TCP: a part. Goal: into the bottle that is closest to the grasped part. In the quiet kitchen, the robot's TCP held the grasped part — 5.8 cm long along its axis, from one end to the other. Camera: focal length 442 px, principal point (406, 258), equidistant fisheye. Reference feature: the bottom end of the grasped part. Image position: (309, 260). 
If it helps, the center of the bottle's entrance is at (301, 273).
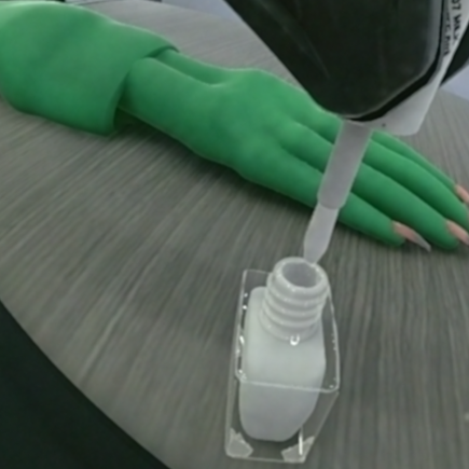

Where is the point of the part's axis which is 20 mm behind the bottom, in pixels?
(347, 153)

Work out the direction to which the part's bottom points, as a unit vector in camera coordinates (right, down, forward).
[-0.38, 0.76, 0.52]

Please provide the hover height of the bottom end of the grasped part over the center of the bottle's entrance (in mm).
7.0 mm

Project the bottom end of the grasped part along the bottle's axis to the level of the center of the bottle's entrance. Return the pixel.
(300, 291)

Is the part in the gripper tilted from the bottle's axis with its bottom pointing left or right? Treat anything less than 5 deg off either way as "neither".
neither

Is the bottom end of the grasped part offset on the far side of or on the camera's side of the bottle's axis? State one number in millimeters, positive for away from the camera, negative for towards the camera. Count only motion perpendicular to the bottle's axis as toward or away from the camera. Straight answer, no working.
-5.1

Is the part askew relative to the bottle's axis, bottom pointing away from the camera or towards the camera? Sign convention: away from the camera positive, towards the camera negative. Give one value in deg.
1.0

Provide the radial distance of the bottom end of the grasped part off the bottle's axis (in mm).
5.1 mm
